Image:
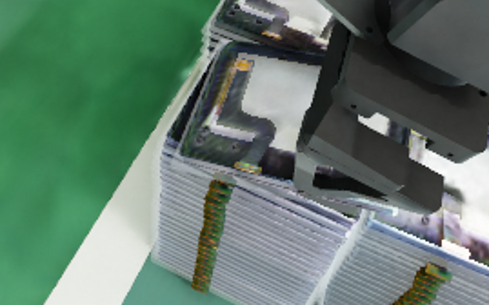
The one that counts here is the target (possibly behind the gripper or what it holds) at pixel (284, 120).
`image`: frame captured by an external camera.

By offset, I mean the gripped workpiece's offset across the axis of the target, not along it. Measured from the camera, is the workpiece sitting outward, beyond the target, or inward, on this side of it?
Inward

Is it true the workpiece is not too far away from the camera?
Yes

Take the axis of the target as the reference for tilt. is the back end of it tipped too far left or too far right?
left

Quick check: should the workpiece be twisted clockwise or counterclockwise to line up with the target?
clockwise

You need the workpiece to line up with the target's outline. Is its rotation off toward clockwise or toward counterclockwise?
It's off toward counterclockwise.

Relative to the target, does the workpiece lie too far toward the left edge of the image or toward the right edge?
It lies too far toward the right edge.

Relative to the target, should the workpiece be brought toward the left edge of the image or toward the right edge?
It should be brought toward the left edge.

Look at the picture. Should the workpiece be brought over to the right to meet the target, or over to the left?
left
